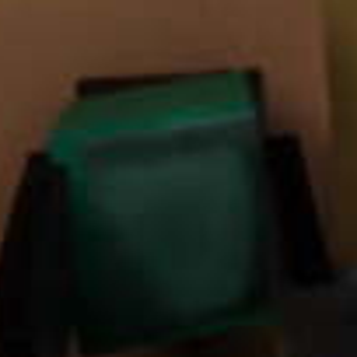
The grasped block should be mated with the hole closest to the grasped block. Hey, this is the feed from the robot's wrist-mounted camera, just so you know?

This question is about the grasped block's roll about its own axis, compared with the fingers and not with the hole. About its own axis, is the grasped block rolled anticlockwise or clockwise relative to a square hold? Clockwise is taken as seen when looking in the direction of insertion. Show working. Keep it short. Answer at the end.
Across its leading end, its midline runs from (83, 192) to (259, 160)
Square in the fingers, that would run from (82, 184) to (260, 169)
So it's rolled about 5° anticlockwise
Answer: anticlockwise

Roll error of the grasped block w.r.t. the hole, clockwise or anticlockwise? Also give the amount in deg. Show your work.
Across its leading end, its midline runs from (83, 192) to (259, 160)
Matched to the hole, that would run from (82, 182) to (260, 171)
So it's rolled about 7° anticlockwise
Answer: 7 degrees anticlockwise

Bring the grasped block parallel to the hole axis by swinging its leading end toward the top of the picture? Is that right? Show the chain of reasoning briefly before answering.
Leading end at (171, 176)
20 mm back along its center line: (168, 216)
If it were straight, that would be at (171, 197)
The difference has a component of 19.6 px toward the bottom of the picture
At about 6.51 px/mm, that's 19.6 / 6.51 = 3.0 mm
Its back end leans asin(3.0 / 20) = 9° that way, so its leading end points toward the top of the picture
Answer: no

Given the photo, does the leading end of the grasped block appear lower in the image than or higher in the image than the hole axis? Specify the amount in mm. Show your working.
Leading end at (171, 176), hole at (174, 175)
Gap along the axis ≈ 3.9 mm
Pushed straight in, it lands at (171, 173)
Its miss has a component of 2.1 px toward the top of the picture
Scale that way ≈ 5.49 px/mm
Offset = 2.1 / 5.49 = 0.4 mm
Answer: 0.4 mm higher

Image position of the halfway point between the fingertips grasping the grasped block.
(168, 190)

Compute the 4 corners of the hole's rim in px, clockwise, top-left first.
(75, 79), (264, 68), (277, 274), (79, 289)

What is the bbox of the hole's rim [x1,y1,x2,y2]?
[75, 68, 277, 289]

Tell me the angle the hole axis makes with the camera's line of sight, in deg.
9
